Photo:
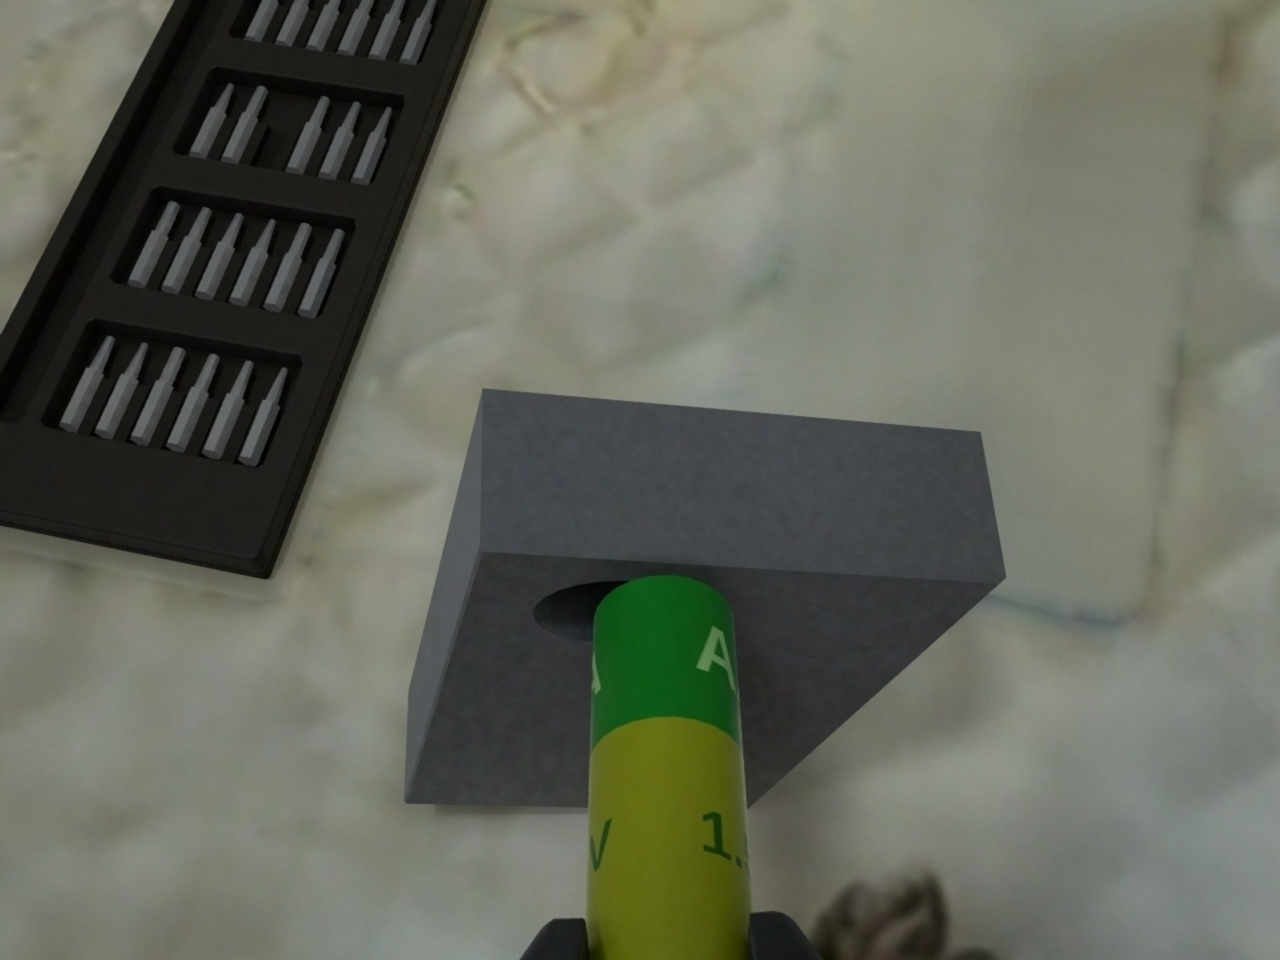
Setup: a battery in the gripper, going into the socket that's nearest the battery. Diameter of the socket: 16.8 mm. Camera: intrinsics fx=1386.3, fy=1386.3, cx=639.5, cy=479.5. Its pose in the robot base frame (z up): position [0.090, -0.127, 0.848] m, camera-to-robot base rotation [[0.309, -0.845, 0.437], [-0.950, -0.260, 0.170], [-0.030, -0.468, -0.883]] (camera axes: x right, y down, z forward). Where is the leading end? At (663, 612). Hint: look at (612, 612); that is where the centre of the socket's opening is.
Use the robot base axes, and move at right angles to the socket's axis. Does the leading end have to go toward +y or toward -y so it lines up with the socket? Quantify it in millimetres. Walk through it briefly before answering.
Move to the right ≈ -5.3 mm, along [0.35, -0.94, -0.02]
Move away from the viewer ≈ 7.7 mm, along [-0.01, 0.02, -1.00]
y: -5.3 × -0.94 + 7.7 × 0.02 = 5.1 mm
So: 5.1 mm +y

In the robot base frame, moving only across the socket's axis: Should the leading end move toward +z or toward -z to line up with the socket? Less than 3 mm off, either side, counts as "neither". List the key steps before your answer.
Move to the right ≈ -5.3 mm, along [0.35, -0.94, -0.02]
Move away from the viewer ≈ 7.7 mm, along [-0.01, 0.02, -1.00]
z: -5.3 × -0.02 + 7.7 × -1.0 = -7.6 mm
So: -z

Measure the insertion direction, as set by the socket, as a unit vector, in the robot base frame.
[0.94, 0.35, 0.00]

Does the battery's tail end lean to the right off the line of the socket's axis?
no

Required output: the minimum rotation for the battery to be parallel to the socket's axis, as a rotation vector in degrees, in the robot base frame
[7, -18, 1]

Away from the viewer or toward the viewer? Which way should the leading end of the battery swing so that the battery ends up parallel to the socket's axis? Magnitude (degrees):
19° toward

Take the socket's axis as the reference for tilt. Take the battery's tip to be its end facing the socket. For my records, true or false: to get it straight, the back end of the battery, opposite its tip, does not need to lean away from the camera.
False

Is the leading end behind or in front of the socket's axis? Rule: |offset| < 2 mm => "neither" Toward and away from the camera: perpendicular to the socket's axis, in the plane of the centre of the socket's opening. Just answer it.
in front

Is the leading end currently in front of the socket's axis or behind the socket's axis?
in front
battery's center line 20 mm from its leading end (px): (667, 779)
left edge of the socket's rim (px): (533, 616)
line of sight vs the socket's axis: 67°
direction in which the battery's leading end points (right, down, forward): [0.00, -0.68, 0.73]
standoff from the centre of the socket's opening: 3.4 mm
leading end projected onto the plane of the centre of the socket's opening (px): (662, 581)
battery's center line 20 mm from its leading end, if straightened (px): (673, 810)
